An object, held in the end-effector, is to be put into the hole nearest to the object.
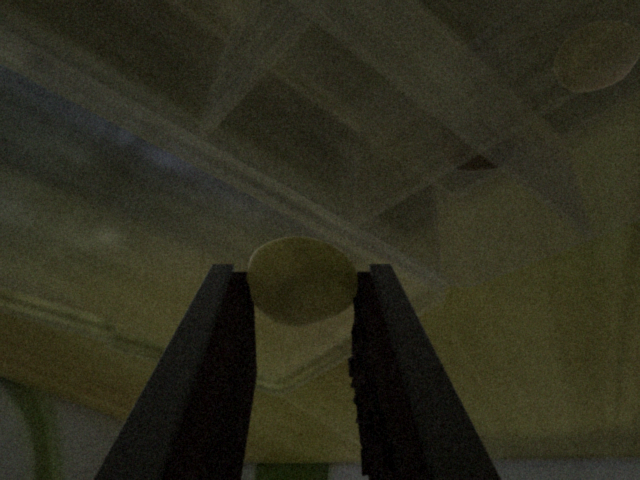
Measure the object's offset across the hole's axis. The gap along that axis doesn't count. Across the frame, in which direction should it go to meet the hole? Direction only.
right
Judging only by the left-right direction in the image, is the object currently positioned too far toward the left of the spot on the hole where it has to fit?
Yes
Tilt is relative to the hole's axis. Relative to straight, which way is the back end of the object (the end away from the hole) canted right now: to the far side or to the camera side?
Camera side
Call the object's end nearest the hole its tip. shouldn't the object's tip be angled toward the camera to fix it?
yes
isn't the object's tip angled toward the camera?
no
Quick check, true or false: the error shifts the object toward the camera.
False
